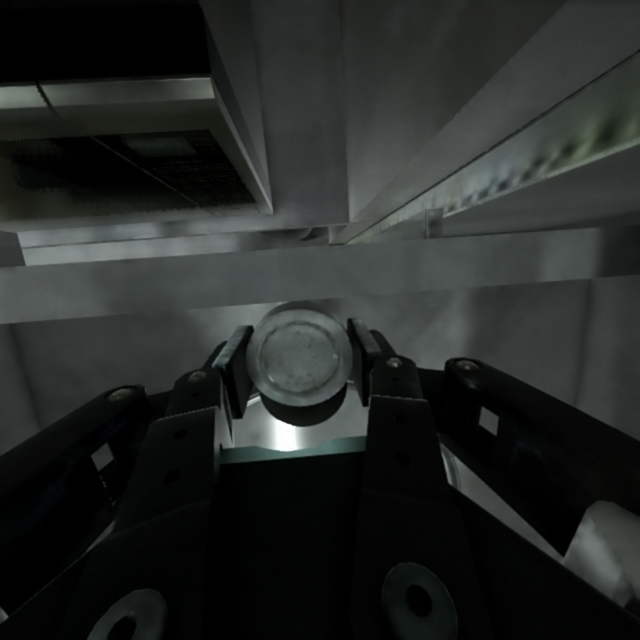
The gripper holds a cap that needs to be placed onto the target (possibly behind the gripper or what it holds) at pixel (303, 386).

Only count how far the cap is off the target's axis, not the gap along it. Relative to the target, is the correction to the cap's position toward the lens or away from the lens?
Away from the lens
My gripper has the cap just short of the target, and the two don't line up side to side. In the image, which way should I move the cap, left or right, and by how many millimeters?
Right, 1.1 mm
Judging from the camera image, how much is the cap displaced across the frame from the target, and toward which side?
1.1 mm toward the left
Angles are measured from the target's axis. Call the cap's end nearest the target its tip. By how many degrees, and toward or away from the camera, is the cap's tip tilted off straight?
8 degrees, toward the camera.
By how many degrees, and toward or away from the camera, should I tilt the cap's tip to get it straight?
8 degrees, away from the camera.
